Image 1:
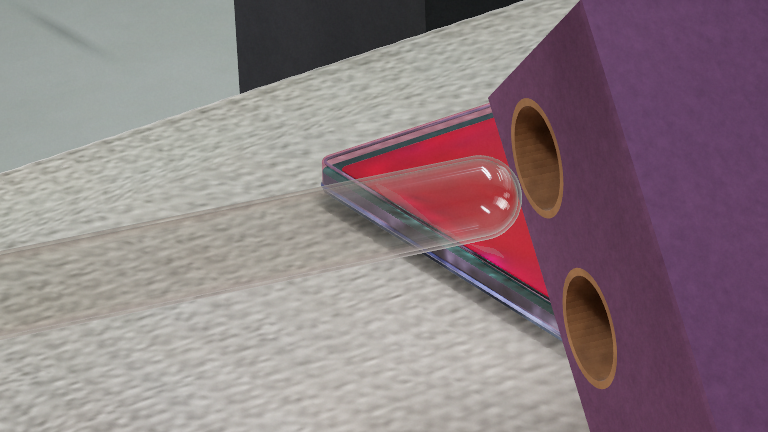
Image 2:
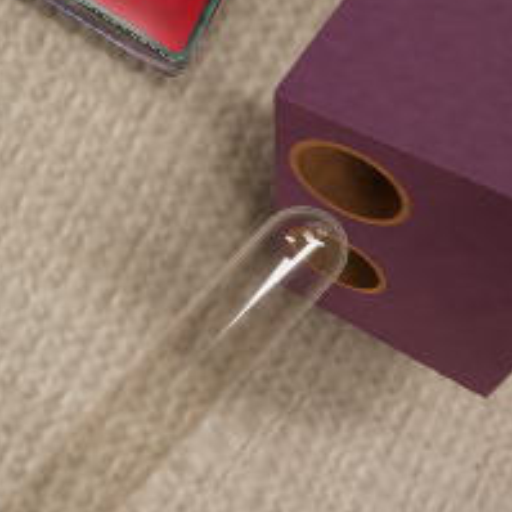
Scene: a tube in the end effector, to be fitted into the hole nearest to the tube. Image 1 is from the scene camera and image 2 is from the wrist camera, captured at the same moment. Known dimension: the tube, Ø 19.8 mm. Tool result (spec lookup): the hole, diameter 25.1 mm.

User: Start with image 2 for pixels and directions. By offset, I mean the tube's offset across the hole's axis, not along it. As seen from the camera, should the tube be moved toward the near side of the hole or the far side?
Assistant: near
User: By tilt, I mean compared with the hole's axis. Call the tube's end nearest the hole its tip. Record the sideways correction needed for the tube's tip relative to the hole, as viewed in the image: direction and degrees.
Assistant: Left, 7°
